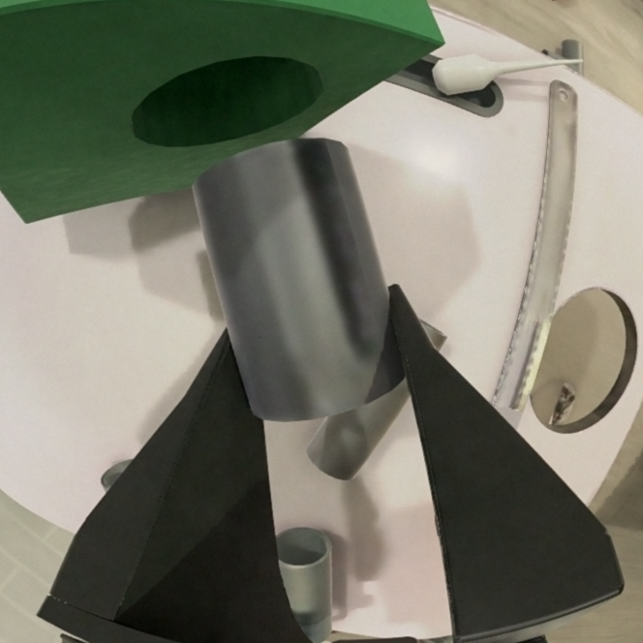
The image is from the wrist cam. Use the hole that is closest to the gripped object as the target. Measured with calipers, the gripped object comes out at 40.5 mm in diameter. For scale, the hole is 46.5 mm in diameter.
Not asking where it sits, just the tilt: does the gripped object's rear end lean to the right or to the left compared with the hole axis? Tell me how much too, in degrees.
1° right
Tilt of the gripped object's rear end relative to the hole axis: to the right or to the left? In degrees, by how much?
1° right
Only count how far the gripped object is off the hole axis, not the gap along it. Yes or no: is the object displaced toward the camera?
No
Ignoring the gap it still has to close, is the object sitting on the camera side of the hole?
No
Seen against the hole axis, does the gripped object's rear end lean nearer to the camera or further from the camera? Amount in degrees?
5° nearer
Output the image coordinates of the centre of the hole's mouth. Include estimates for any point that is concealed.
(228, 109)
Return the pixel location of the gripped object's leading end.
(270, 172)
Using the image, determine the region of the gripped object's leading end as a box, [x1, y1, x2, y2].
[192, 137, 347, 199]
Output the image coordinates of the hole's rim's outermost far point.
(238, 138)
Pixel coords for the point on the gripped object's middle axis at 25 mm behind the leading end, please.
(296, 266)
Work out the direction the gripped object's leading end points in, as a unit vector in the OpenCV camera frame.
[-0.26, -0.97, -0.02]
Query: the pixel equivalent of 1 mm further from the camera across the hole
1.6
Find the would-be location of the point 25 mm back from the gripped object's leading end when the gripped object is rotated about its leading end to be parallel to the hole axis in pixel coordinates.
(294, 267)
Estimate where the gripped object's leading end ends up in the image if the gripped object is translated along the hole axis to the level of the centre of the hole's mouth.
(256, 117)
